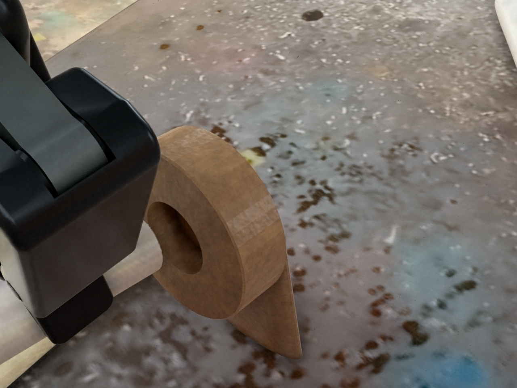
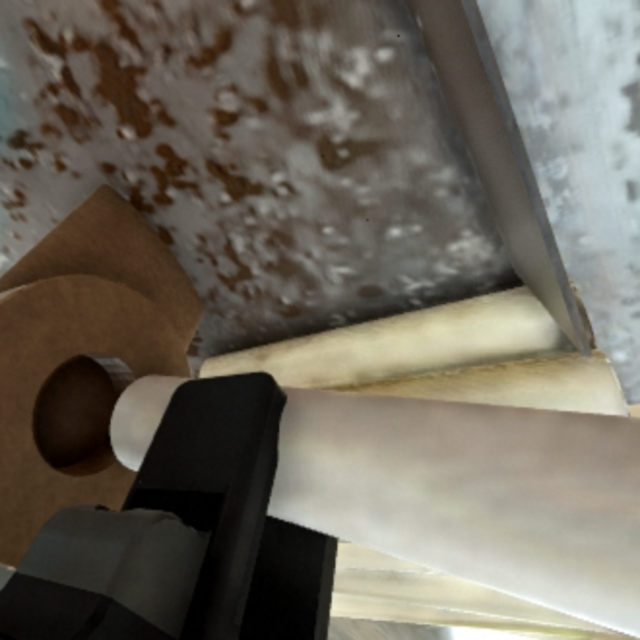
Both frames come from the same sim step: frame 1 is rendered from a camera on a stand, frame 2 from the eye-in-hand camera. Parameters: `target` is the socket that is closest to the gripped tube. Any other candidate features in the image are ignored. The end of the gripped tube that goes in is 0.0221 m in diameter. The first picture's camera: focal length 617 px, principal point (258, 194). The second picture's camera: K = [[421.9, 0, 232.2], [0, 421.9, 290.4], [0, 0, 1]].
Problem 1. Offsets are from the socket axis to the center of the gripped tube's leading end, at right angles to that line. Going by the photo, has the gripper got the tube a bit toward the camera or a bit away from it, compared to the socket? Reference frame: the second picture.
A bit away from the camera, 13.0 mm.
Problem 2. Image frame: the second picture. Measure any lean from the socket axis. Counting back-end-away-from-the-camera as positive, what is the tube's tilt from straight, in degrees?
2 degrees
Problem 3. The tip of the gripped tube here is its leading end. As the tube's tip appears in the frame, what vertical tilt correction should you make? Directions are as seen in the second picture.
Tip tilted down
